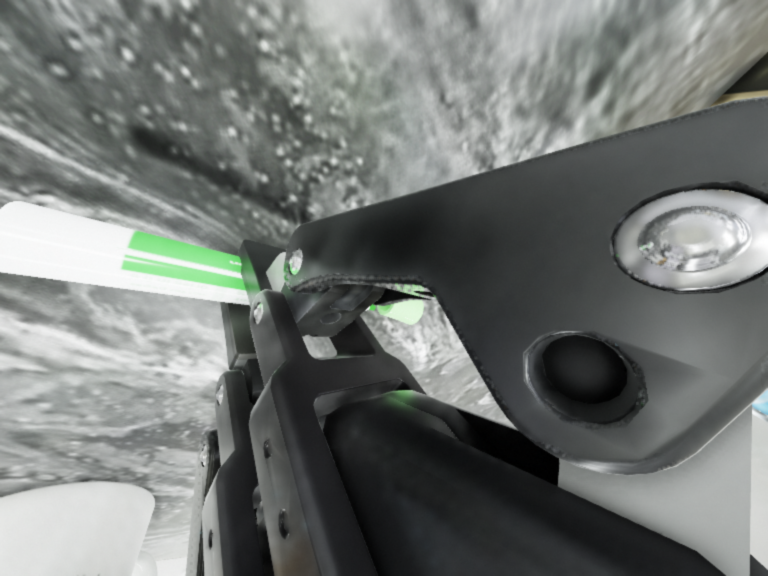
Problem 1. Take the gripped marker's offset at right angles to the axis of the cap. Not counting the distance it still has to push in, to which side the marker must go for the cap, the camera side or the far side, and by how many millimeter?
To the camera side, 2 mm.
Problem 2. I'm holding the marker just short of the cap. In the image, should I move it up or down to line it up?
up
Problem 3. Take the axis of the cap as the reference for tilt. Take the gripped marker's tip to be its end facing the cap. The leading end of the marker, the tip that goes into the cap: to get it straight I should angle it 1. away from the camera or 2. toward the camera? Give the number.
2
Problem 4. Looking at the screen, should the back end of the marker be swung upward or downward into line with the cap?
upward
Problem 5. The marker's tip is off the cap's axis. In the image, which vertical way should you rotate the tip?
Down
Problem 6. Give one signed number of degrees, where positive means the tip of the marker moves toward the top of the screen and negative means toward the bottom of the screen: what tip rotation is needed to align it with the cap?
-5
